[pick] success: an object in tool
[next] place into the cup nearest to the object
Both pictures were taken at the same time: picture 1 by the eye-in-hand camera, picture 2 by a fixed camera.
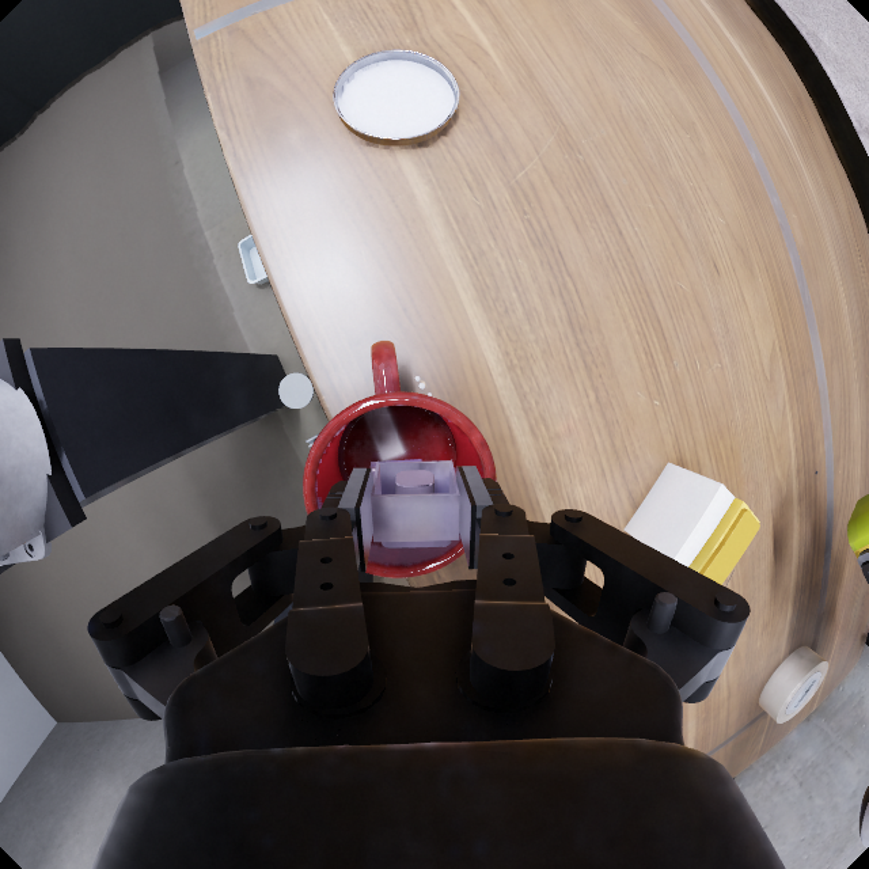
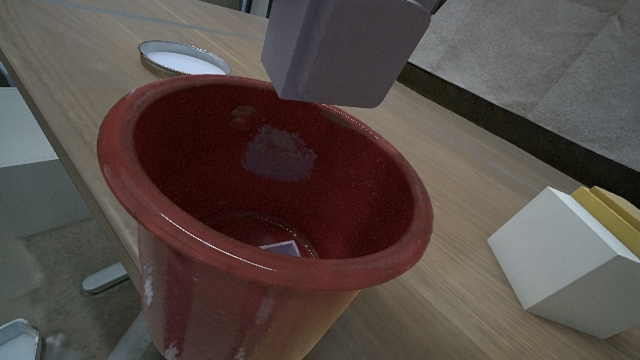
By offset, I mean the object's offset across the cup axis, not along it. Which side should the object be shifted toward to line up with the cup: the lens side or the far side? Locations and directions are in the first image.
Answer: the far side
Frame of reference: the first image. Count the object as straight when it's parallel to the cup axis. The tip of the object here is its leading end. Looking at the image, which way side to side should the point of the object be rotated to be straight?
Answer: Left
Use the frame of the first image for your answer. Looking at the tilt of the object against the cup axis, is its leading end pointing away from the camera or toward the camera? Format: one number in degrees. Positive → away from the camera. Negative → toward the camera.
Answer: -8
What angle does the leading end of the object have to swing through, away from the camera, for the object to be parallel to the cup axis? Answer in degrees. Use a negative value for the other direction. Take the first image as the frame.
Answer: 8
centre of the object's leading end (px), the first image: (414,482)
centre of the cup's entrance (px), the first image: (400,492)
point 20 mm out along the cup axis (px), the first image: (402,506)
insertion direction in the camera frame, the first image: [-0.11, -0.17, 0.98]
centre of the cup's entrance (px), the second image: (297,140)
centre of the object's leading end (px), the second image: (318,85)
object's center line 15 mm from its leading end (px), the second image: (338,35)
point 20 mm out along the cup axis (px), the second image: (320,76)
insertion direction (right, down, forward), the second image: [-0.35, 0.75, 0.56]
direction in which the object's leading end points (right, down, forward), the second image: [-0.36, 0.64, 0.67]
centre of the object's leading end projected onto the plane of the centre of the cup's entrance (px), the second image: (303,127)
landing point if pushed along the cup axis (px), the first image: (413,473)
